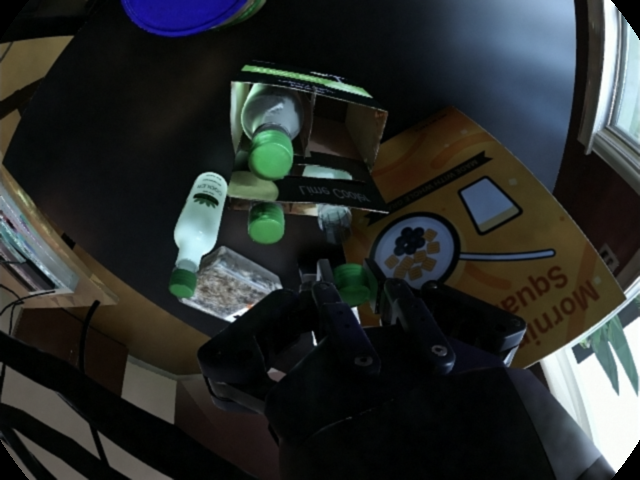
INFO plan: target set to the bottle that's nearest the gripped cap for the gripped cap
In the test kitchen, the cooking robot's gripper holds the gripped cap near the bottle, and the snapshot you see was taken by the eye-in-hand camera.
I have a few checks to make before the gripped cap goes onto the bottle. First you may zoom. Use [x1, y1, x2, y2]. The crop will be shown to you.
[290, 210, 410, 330]
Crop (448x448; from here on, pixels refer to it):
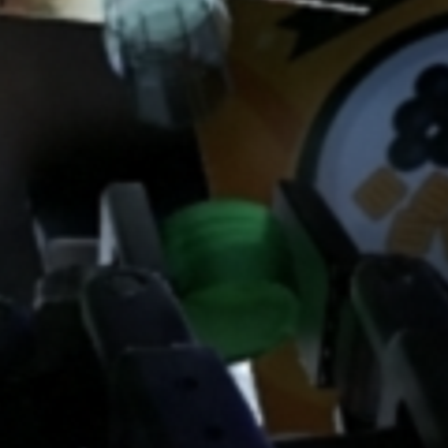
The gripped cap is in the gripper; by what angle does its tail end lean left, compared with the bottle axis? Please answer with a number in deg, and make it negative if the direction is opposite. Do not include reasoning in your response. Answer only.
1
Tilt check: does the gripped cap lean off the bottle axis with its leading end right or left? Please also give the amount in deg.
1° right
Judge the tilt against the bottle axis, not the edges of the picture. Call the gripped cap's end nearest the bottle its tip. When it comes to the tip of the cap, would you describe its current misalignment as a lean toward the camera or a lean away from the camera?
Away
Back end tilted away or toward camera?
toward
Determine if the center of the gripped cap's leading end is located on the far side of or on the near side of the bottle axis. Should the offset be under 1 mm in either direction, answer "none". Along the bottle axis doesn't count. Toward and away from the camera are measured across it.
Far side
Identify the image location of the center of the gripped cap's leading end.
(214, 246)
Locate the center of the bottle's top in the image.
(180, 92)
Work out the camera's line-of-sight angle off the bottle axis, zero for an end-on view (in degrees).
47
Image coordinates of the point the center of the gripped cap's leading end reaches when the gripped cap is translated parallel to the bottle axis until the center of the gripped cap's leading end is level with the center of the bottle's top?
(185, 116)
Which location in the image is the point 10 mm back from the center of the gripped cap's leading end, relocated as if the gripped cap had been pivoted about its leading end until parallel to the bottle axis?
(224, 294)
